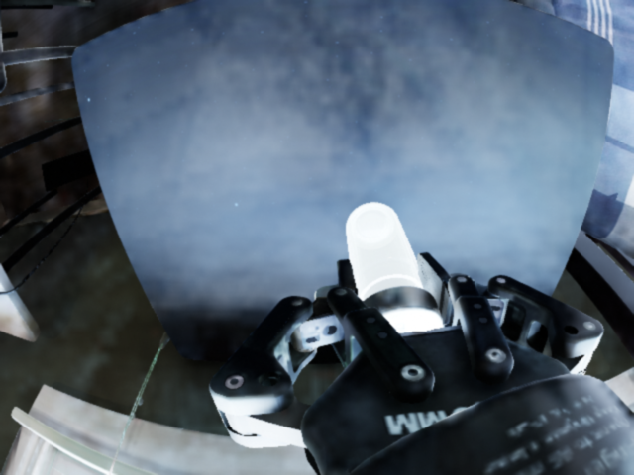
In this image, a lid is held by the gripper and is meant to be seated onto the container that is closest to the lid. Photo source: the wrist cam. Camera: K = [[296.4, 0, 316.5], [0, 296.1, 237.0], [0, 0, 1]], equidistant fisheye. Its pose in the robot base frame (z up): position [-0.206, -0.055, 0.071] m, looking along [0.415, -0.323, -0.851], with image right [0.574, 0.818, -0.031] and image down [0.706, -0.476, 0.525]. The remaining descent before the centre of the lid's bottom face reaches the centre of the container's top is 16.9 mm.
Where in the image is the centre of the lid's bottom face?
[394, 315]

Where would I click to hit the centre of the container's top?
[391, 300]

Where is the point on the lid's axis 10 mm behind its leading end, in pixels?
[398, 331]

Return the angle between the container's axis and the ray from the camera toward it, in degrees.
45

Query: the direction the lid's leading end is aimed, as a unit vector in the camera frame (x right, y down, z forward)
[-0.01, -0.60, 0.80]

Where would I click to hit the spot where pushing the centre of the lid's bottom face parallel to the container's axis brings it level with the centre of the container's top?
[389, 292]

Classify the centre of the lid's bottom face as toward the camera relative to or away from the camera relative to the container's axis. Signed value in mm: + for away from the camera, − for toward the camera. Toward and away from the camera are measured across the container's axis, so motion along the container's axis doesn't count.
-6

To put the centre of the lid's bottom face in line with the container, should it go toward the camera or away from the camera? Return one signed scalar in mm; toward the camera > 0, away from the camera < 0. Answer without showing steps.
-6

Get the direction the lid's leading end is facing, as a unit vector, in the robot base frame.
[-0.10, 0.02, -0.99]

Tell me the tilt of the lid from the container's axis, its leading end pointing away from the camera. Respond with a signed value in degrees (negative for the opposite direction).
-6

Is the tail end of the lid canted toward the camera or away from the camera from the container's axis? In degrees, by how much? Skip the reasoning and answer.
6° away

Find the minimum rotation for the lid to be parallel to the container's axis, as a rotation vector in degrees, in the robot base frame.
[-1, -6, 0]

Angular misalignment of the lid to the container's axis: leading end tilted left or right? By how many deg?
1° left

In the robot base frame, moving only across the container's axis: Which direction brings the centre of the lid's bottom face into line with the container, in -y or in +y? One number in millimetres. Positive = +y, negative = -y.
-2

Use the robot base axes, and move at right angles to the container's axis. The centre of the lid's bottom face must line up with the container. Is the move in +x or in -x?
+x
